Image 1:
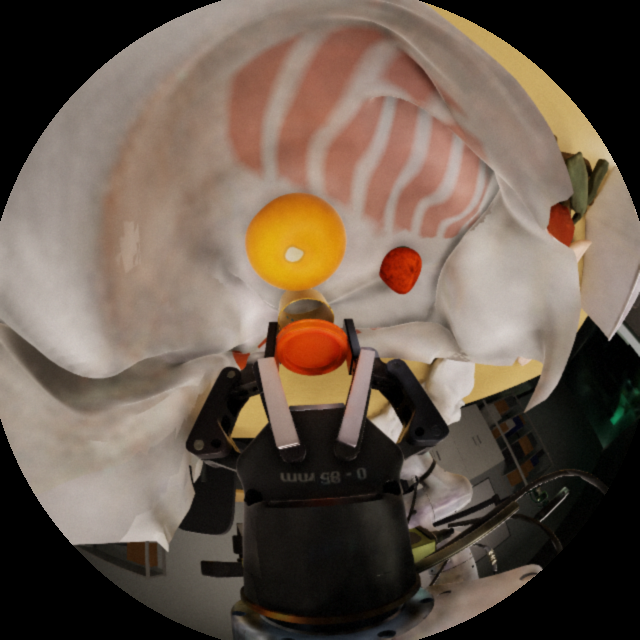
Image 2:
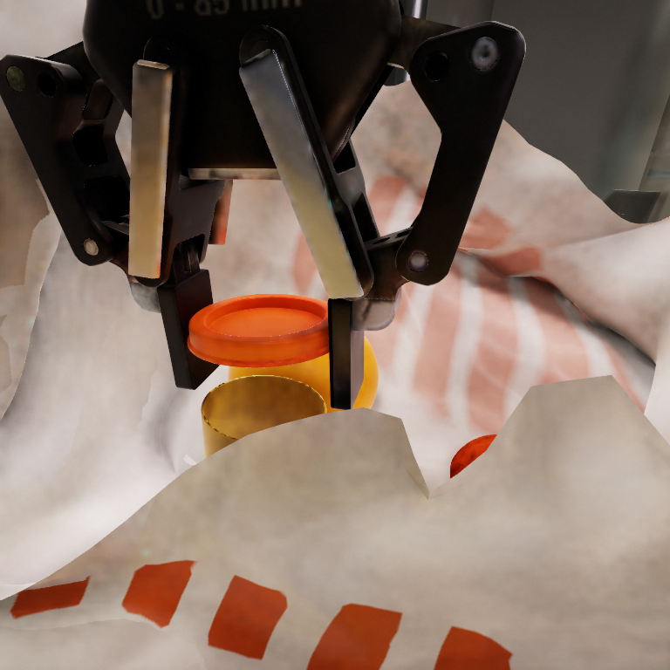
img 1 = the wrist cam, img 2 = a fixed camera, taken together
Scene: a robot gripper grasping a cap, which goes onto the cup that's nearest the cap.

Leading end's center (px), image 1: [312, 346]
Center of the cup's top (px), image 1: [306, 321]
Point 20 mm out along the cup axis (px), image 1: [309, 338]
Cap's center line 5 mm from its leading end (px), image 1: [312, 351]
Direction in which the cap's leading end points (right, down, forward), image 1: [-0.04, -0.62, 0.79]
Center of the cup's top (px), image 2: [265, 404]
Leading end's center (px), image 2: [267, 336]
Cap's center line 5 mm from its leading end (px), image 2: [266, 322]
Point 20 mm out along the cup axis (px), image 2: [266, 356]
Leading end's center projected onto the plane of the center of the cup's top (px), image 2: [266, 406]
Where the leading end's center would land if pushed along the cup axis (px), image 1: [307, 321]
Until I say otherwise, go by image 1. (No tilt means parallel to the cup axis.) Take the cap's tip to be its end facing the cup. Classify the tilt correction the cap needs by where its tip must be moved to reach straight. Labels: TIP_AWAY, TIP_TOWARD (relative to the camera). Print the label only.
TIP_TOWARD
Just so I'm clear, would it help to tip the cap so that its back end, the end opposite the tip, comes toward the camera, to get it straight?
No
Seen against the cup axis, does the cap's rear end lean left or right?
Left
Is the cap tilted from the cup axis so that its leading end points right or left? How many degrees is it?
7 degrees right
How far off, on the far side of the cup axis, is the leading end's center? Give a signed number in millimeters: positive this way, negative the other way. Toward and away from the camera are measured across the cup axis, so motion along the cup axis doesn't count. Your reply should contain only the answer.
0.6
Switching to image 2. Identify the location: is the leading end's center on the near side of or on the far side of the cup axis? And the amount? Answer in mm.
0.8 mm to the near side
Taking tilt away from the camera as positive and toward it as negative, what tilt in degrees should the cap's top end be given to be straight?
-4°
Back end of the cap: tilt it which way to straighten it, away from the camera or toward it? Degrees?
Toward the camera, 4°
